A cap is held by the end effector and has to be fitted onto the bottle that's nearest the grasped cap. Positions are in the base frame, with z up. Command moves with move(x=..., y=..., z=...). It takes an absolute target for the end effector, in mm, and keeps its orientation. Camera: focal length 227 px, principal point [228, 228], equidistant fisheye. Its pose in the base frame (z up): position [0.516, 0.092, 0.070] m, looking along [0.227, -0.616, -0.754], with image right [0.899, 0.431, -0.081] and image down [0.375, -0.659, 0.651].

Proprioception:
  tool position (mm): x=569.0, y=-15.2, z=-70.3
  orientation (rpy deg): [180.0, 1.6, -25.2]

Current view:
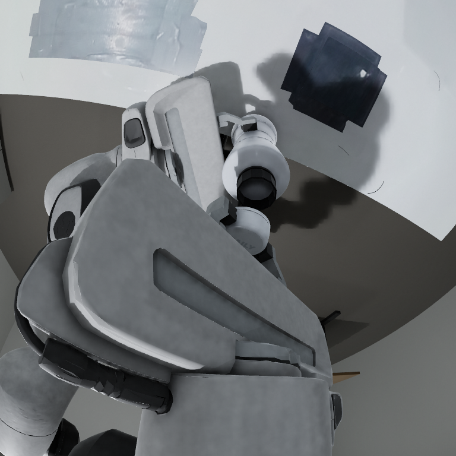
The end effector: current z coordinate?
-70.3 mm
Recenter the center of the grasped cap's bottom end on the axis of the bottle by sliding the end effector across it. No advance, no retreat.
move(x=569.4, y=2.4, z=-70.3)
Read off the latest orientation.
[180.0, 1.6, -25.2]
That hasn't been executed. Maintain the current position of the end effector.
move(x=569.0, y=-15.2, z=-70.3)
